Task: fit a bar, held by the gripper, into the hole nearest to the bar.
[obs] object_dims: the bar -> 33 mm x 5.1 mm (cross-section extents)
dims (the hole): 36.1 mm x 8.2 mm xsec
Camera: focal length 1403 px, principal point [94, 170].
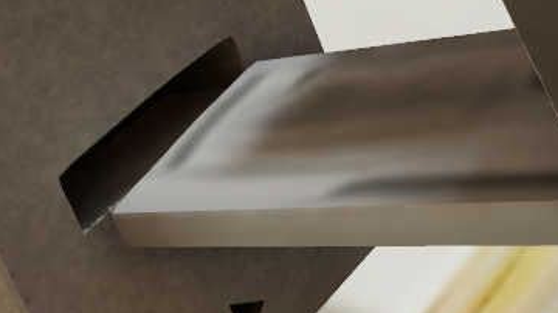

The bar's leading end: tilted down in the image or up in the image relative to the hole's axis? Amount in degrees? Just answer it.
0°
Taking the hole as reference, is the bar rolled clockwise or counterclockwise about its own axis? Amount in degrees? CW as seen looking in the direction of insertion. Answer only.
Counterclockwise, 5°
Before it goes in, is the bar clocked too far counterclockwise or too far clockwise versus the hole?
counterclockwise
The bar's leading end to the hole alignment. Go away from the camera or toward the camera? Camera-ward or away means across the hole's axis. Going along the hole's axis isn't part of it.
Toward
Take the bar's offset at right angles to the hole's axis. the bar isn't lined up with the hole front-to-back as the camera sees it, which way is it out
back, away from the camera
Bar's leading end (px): [195, 147]
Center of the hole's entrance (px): [161, 126]
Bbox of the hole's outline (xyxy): [55, 30, 253, 234]
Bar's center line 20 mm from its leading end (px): [327, 137]
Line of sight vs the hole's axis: 46°
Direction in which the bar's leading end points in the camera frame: [-0.68, 0.04, 0.73]
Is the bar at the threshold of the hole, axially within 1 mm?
No
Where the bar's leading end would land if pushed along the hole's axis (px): [174, 149]
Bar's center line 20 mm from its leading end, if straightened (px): [327, 136]
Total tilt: 0°
